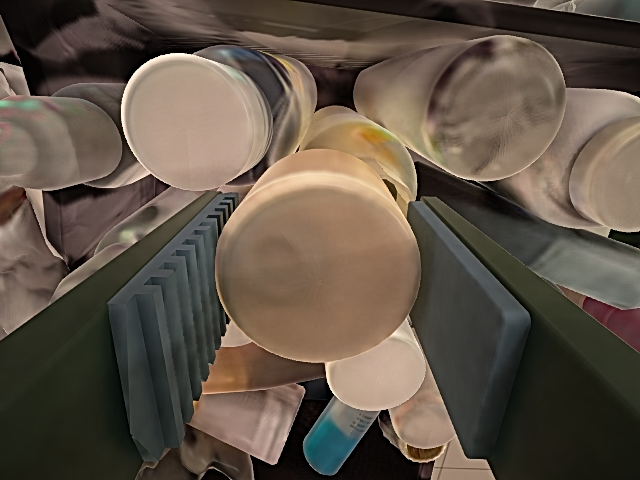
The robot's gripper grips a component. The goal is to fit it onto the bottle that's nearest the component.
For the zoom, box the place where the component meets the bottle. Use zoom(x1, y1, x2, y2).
zoom(60, 90, 430, 460)
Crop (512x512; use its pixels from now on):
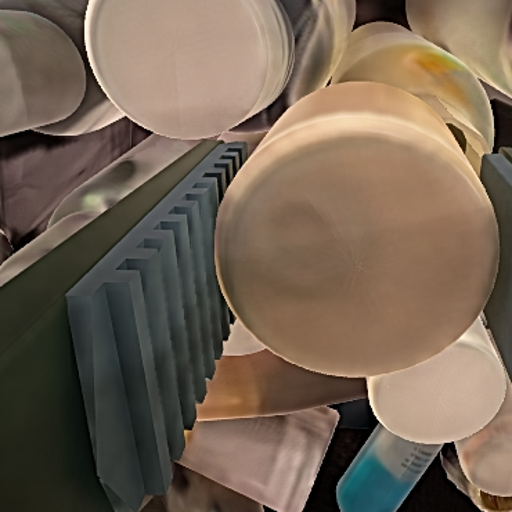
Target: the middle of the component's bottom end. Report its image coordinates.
(360, 186)
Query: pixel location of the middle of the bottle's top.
(427, 185)
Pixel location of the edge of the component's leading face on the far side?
(384, 274)
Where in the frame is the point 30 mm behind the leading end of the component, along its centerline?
(360, 258)
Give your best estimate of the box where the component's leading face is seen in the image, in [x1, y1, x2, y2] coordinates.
[258, 81, 463, 276]
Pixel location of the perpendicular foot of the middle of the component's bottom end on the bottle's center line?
(441, 222)
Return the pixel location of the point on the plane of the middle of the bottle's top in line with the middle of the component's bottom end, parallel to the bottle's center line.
(359, 154)
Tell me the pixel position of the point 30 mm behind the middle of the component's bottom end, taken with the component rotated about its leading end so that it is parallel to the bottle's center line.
(364, 262)
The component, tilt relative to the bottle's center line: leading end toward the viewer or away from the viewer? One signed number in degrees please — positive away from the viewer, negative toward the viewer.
+1
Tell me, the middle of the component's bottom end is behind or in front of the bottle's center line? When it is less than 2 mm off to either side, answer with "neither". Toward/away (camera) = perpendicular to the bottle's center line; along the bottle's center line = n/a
in front
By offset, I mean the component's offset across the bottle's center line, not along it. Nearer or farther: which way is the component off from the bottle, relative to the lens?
Nearer
